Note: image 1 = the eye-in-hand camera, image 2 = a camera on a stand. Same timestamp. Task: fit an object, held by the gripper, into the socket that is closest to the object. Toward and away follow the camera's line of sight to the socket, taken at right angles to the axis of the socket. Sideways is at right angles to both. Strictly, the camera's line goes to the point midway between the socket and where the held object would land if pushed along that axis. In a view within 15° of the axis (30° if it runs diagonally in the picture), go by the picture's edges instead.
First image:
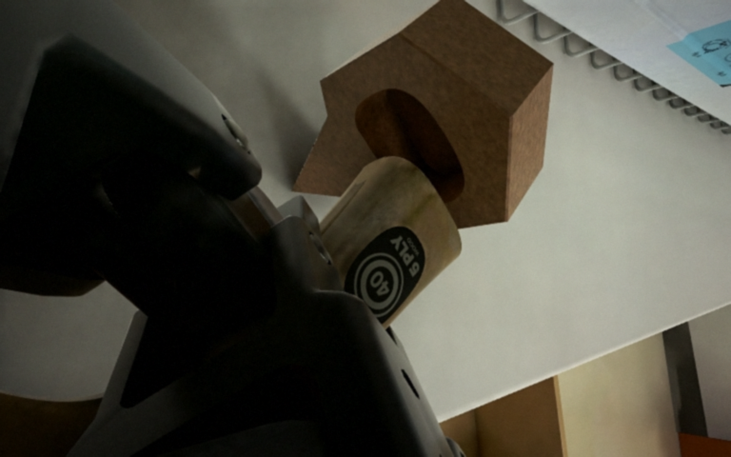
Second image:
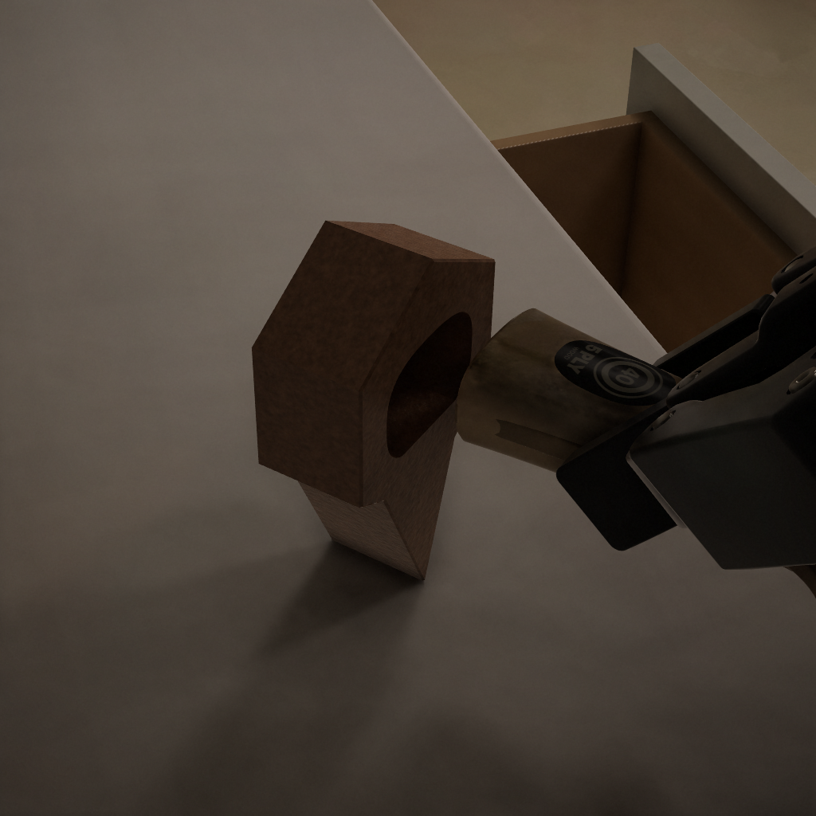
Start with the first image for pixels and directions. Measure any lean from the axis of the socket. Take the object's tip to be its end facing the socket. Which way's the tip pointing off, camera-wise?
Away from the camera.
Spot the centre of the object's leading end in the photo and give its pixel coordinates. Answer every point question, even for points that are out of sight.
[414, 209]
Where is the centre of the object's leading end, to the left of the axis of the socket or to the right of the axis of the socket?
right
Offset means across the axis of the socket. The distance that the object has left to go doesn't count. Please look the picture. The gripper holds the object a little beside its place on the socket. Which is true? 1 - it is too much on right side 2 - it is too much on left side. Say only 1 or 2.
1
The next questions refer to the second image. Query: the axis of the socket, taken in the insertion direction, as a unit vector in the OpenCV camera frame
[-0.85, -0.34, 0.40]
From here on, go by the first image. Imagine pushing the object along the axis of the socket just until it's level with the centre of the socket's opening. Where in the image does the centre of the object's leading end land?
[429, 191]
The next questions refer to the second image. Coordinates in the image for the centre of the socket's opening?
[430, 381]
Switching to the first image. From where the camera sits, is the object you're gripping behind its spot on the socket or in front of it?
Behind
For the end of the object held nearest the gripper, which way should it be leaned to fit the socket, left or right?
right
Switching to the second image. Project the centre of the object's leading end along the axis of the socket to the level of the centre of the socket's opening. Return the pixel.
[461, 356]
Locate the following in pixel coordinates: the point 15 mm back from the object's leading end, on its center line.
[553, 395]
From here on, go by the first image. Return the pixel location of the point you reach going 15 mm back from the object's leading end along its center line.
[383, 242]
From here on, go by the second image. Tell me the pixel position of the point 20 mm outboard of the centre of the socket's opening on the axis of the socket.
[512, 413]
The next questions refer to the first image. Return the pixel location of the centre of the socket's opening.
[410, 150]
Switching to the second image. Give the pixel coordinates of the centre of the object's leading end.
[494, 369]
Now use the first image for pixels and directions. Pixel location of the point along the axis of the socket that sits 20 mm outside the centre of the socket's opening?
[369, 194]
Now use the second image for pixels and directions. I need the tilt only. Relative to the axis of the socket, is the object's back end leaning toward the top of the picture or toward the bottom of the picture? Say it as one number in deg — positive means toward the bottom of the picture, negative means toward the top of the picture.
2
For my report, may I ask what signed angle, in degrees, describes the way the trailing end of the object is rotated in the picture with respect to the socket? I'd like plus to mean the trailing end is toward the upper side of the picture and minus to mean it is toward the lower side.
-2°
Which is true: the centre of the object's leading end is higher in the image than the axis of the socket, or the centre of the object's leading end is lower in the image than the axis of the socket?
higher
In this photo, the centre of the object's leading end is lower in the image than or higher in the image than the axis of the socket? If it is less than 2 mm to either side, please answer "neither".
higher
